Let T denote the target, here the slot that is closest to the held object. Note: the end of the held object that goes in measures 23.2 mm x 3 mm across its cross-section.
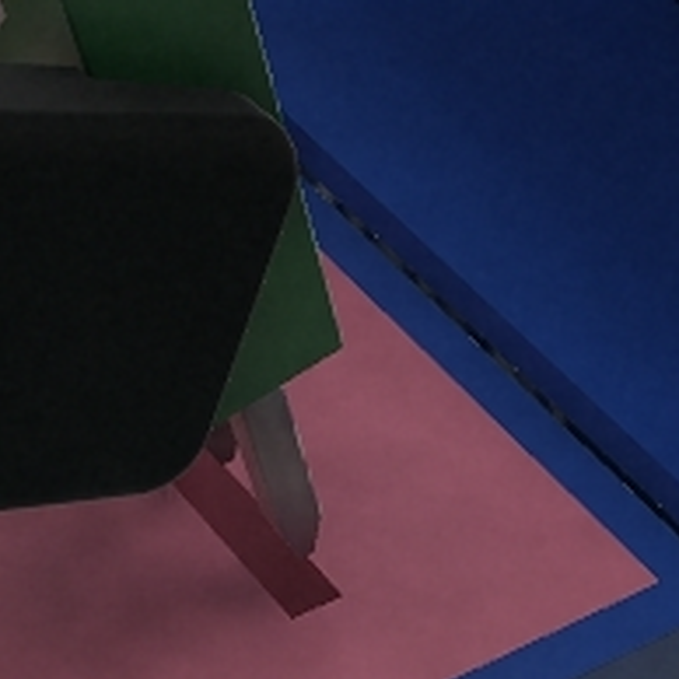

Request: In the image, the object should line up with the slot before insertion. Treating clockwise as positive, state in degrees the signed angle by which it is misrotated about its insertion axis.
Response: +2°
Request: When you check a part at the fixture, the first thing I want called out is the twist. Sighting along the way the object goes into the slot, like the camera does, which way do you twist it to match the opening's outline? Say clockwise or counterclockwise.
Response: counterclockwise
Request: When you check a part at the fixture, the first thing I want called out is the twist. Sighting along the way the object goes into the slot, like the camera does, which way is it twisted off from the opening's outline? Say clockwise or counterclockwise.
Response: clockwise
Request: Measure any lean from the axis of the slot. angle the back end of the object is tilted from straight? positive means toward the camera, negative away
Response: +8°
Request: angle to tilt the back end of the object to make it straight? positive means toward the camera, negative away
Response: -8°
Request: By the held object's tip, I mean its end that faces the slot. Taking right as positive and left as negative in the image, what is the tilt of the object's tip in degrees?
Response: 14°
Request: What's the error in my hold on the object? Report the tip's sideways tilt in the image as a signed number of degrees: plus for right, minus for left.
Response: 14°
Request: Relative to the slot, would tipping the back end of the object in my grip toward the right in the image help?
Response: Yes
